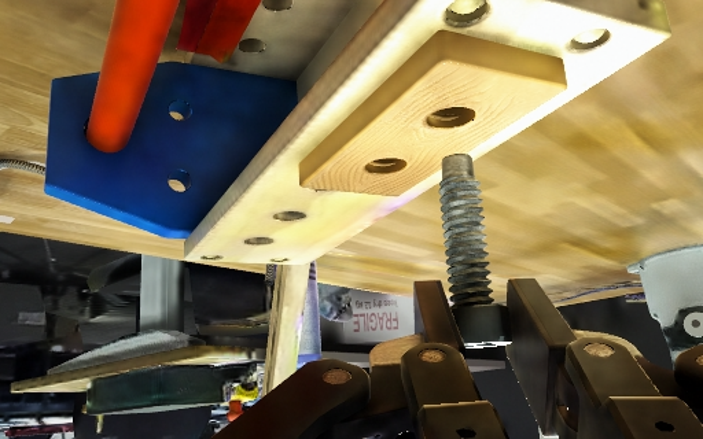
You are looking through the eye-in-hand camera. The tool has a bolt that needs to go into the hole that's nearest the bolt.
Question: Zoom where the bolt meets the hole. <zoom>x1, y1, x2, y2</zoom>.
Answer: <zoom>310, 100, 560, 350</zoom>
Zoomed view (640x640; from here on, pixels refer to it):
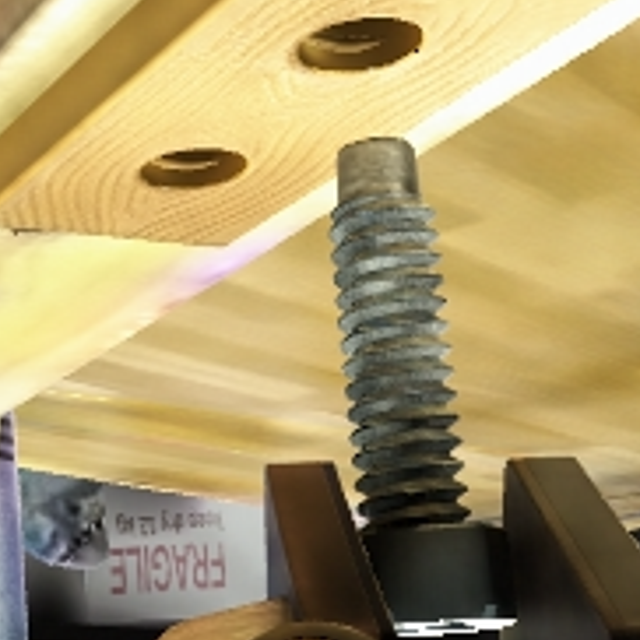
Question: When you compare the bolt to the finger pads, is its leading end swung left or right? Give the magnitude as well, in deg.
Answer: left, 1.4°
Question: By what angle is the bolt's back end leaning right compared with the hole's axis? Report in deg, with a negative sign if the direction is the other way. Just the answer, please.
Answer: -1.2
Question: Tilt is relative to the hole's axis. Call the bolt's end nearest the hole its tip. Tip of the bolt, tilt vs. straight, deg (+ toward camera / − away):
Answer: 1.8°
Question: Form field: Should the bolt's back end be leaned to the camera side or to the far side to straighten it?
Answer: The back end should be leaned 1.8° to the camera side.
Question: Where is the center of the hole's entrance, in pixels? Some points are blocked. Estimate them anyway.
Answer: (360, 47)
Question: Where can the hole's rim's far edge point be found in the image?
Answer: (363, 73)
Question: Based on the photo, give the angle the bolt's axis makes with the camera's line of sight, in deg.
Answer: 70.3°
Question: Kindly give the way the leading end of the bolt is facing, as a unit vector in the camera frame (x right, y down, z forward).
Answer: [-0.06, -0.96, 0.26]
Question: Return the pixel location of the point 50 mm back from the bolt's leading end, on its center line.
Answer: (424, 620)
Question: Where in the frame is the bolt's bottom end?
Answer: (374, 147)
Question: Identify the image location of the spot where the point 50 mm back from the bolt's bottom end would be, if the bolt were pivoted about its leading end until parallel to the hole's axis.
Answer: (435, 617)
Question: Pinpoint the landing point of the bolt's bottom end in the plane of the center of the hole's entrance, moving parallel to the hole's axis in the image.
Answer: (362, 55)
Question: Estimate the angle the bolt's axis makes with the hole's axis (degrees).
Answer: 2.1°
